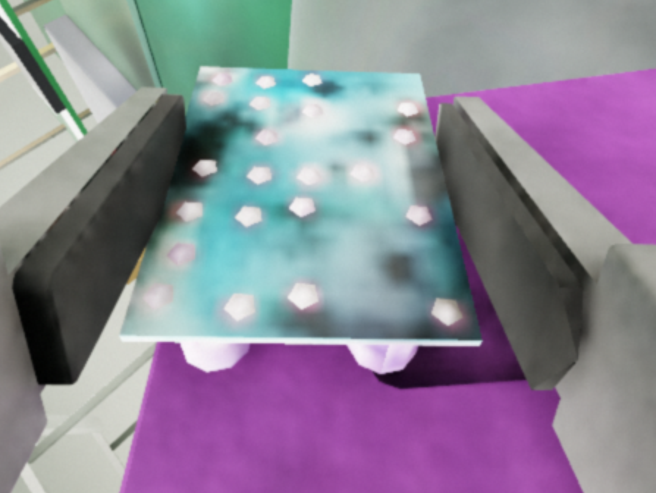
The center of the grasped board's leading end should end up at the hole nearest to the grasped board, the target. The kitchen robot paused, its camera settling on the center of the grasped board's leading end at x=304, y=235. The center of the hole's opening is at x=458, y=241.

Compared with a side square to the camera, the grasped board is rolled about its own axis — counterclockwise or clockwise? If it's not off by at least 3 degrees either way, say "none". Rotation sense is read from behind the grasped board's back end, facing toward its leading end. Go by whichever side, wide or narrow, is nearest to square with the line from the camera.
none
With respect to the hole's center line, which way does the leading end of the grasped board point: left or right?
Left
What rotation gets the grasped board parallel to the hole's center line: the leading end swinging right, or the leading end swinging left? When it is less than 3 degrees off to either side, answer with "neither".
Right
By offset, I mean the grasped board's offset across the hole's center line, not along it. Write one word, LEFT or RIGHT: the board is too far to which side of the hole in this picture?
LEFT
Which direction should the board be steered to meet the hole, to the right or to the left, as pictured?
It should be steered to the right.
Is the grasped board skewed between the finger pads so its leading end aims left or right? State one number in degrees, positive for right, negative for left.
0
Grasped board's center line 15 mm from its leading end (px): x=306, y=179
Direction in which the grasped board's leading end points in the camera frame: [-0.04, 0.73, 0.68]
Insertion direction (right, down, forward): [0.17, 0.71, 0.68]
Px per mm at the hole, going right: 5.6
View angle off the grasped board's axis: 35 degrees
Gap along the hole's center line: 8 mm
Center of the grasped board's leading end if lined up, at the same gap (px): x=459, y=216
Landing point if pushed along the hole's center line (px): x=313, y=259
